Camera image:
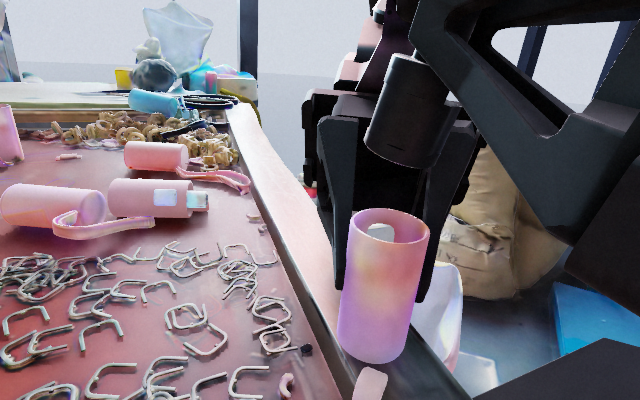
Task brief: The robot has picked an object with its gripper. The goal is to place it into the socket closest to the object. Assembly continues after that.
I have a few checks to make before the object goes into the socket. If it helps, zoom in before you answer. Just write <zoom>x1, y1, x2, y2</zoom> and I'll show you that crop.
<zoom>290, 40, 550, 300</zoom>
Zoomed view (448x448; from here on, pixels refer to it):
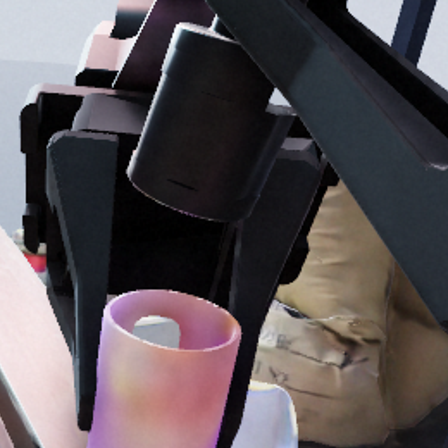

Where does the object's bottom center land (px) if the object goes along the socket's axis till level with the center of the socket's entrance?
(166,314)

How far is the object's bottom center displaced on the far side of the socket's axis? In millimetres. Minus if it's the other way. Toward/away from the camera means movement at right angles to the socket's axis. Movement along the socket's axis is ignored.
+1.1

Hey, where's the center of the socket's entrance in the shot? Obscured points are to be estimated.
(171,317)

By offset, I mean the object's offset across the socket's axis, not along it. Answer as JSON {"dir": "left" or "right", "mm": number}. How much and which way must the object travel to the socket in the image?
{"dir": "right", "mm": 1.3}

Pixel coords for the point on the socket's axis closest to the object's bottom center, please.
(193,196)

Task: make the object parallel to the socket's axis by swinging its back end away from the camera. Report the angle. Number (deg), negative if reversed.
+2

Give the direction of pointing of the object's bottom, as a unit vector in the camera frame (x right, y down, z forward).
[-0.26, 0.85, 0.46]

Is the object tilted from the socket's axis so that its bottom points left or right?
Left

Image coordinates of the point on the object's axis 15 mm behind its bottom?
(214,126)

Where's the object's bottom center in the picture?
(187,194)

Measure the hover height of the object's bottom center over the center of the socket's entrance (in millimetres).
28.8

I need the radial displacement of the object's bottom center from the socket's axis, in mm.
1.7
